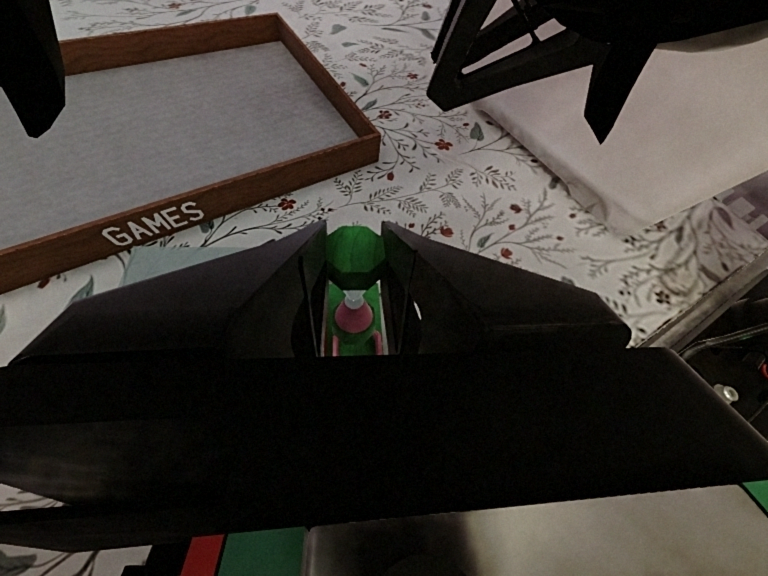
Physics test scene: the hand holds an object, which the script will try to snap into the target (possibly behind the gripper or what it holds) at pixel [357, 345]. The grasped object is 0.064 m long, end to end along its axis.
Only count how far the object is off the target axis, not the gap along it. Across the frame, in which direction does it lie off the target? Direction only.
left
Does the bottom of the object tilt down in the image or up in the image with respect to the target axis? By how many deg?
down, 8.2°
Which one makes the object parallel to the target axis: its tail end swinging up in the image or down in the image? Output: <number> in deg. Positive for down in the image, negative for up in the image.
8.2
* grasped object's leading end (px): [353, 326]
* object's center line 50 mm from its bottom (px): [354, 270]
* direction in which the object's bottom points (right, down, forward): [-0.10, 0.55, 0.83]
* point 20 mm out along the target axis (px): [358, 337]
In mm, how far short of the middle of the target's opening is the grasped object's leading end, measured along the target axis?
Hard to tell from nearly end-on: about 29 to 49 mm. A side view would help.
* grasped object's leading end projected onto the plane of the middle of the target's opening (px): [352, 341]
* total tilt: 8.3°
